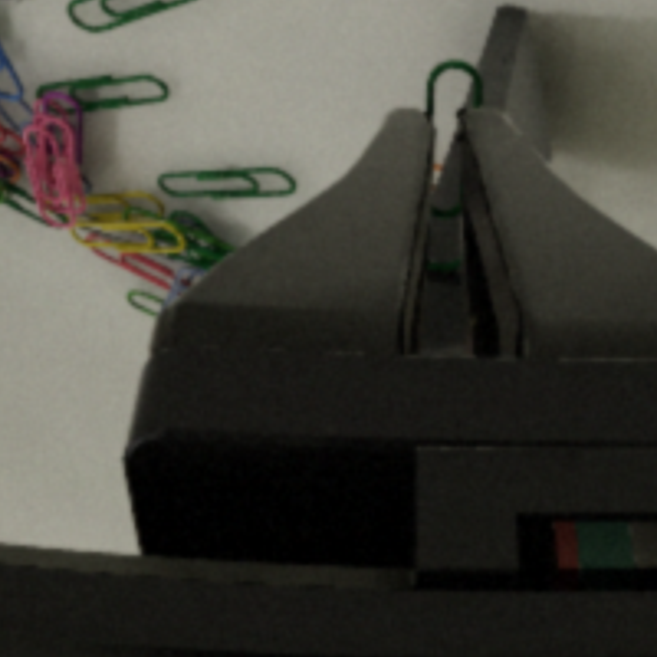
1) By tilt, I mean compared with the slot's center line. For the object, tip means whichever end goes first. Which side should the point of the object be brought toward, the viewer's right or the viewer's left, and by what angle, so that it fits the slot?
The viewer's right, 16°
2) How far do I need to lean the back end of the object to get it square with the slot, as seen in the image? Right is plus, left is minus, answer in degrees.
-16°
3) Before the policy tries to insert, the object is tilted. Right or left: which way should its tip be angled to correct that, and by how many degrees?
Right, 16 degrees
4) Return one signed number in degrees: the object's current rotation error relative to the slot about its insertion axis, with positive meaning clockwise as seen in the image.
-14
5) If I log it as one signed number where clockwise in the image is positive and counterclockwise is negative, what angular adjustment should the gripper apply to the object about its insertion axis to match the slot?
14°
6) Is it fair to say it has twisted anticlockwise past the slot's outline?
Yes
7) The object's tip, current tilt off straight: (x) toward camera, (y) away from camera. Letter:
x
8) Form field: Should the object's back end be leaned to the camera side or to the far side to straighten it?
The back end should be leaned 18° to the camera side.
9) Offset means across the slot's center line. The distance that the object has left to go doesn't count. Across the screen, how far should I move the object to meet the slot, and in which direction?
1.0 mm to the left
